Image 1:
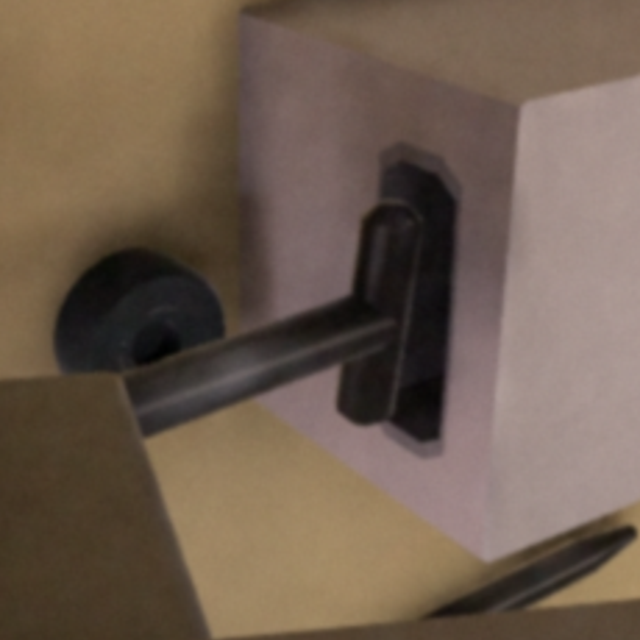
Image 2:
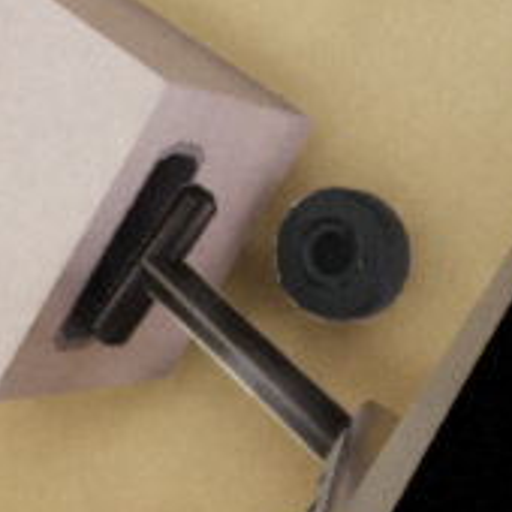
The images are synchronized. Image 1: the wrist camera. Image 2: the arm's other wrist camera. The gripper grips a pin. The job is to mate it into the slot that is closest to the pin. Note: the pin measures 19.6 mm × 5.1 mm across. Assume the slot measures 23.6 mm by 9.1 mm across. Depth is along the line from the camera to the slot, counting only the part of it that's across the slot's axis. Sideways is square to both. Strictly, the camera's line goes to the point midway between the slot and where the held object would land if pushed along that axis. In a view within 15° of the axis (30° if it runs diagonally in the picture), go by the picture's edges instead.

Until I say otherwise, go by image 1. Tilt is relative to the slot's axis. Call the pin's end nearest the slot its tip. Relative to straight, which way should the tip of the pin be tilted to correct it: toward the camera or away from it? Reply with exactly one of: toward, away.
toward
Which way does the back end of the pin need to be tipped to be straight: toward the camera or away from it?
The back end needs to be tipped away from the camera.
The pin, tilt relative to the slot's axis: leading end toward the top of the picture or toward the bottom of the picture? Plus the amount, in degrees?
3° up
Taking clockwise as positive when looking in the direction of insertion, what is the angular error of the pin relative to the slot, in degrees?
6°
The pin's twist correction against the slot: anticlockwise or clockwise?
The twist correction is anticlockwise.
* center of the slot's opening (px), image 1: [411, 305]
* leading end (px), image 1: [398, 309]
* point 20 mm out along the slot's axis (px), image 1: [202, 368]
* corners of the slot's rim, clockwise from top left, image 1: [382, 151], [458, 183], [440, 455], [371, 411]
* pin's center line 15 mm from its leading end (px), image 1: [257, 360]
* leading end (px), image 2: [140, 251]
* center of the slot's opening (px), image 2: [131, 247]
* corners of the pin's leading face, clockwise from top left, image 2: [181, 172], [202, 181], [101, 329], [77, 324]
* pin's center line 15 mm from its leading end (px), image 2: [231, 338]
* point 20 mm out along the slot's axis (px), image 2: [268, 361]
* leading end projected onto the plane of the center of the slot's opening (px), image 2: [133, 245]
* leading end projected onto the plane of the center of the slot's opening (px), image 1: [409, 306]
